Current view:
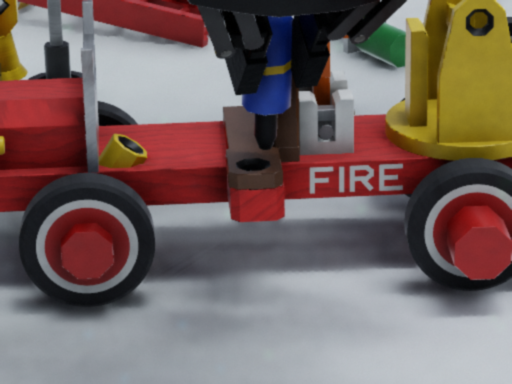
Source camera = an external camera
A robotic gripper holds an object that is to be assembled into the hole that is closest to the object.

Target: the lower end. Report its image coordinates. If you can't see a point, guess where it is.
(265, 147)
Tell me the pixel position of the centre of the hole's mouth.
(253, 164)
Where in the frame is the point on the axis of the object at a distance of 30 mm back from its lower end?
(267, 68)
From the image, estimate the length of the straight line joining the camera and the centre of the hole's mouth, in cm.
71.0 cm
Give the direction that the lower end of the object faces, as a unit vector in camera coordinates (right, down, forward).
[-0.02, 0.90, 0.43]
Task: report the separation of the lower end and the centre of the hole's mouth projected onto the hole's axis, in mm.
4.4 mm
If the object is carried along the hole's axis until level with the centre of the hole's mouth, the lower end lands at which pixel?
(265, 159)
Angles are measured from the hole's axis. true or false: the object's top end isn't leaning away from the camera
true
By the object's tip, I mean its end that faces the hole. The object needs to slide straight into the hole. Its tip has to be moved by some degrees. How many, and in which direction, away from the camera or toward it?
3 degrees, toward the camera.
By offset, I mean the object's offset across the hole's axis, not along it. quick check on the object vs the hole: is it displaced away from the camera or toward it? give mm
away from the camera, 4.9 mm
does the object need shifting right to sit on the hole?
no
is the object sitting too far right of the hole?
yes
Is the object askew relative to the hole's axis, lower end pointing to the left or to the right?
Left
